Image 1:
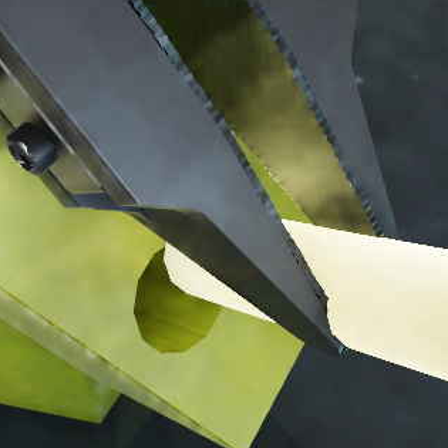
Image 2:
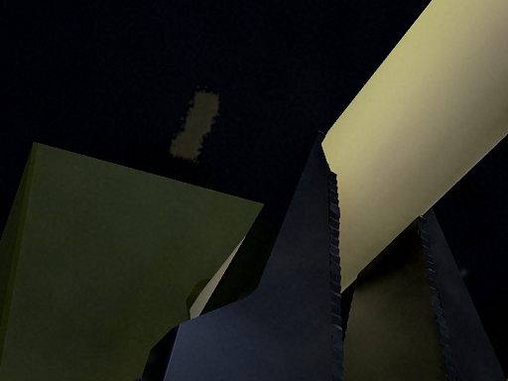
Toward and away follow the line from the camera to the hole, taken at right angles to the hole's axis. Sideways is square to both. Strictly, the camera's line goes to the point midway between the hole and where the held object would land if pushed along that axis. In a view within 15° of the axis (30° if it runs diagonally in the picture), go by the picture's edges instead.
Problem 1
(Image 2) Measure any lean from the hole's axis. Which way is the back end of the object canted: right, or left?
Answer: It's canted right.

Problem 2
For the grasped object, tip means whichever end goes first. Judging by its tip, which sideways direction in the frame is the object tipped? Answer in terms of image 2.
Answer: Left

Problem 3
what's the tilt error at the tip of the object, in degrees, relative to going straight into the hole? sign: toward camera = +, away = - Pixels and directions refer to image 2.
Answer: -4°

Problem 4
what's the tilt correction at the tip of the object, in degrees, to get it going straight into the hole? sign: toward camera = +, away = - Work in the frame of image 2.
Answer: +4°

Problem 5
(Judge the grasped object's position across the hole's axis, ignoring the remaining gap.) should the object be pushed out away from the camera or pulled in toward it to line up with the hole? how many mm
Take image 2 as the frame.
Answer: pushed out away from the camera, 9.5 mm
